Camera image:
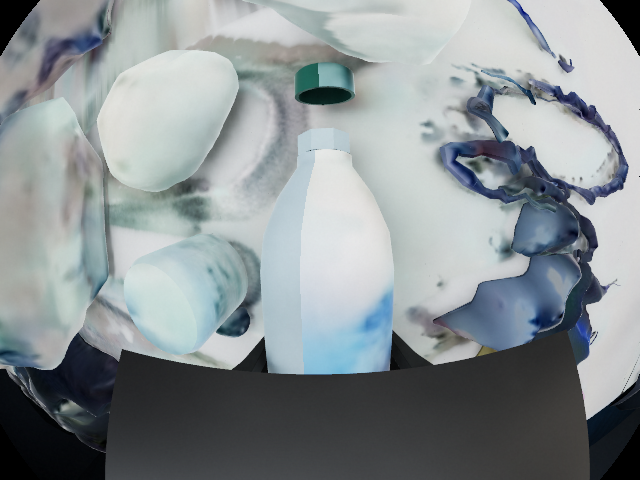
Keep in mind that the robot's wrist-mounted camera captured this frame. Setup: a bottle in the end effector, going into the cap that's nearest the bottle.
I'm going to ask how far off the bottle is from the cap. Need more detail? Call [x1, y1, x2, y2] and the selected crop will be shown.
[170, 10, 480, 320]
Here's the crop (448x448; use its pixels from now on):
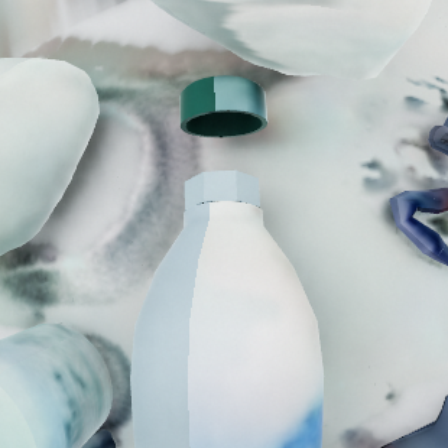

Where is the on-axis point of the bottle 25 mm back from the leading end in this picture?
(224, 248)

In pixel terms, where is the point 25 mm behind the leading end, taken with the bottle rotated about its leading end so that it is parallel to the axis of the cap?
(225, 250)

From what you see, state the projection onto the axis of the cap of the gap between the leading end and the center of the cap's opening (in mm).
25.3

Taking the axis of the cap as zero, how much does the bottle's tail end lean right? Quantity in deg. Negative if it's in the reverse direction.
-1

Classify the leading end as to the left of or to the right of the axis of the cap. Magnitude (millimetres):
1.7 mm left

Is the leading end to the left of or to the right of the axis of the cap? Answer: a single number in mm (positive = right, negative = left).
-1.7

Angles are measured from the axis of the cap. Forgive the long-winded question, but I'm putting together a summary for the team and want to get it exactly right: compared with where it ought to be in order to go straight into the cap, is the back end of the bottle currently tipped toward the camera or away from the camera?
Toward

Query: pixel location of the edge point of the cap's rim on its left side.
(185, 127)

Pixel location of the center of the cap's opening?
(224, 125)

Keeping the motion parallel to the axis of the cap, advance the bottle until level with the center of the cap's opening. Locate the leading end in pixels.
(219, 123)

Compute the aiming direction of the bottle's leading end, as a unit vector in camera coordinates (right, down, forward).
[-0.02, -1.00, -0.02]

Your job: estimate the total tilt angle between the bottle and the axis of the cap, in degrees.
12
